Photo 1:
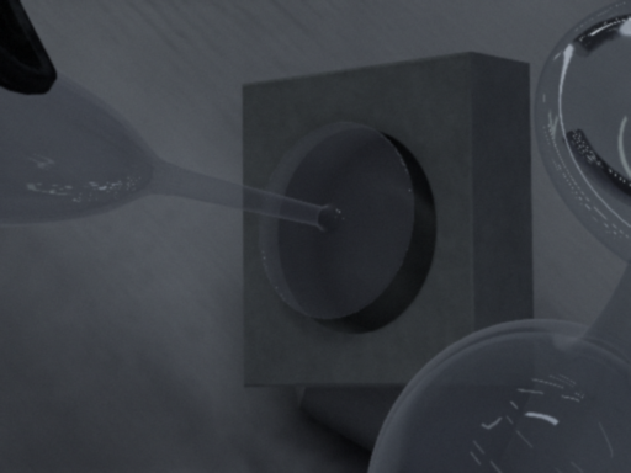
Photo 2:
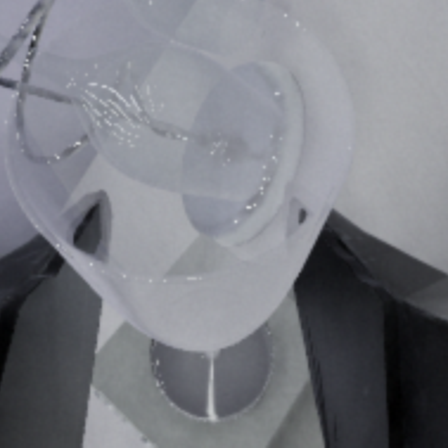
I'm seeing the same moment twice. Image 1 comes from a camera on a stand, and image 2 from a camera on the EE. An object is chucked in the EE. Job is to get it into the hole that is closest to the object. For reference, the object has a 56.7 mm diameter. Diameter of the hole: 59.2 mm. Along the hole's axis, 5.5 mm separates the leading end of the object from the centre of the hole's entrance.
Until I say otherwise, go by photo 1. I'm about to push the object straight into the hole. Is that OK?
Not yet. Swing the object's rear end 6 degrees toward the bottom of the picture, pivoting on its leading end. Move the object 2.6 mm toward the bottom of the picture and 2.6 mm toward the viewer. Then slide it straight in.
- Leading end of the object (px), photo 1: (335, 220)
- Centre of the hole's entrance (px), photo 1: (354, 231)
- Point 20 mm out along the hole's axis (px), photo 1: (308, 227)
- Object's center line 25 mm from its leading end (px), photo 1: (279, 206)
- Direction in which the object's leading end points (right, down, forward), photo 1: [0.64, 0.15, 0.76]
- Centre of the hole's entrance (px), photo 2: (212, 348)
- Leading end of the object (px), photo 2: (212, 353)
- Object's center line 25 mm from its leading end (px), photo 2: (211, 342)
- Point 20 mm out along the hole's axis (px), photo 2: (214, 336)
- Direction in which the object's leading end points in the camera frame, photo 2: [0.02, 0.56, 0.83]
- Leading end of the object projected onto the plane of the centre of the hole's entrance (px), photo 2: (212, 356)
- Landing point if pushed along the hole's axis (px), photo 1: (348, 221)
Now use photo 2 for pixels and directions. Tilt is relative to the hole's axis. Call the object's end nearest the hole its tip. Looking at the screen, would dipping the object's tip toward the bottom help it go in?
Yes
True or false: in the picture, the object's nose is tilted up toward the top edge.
True
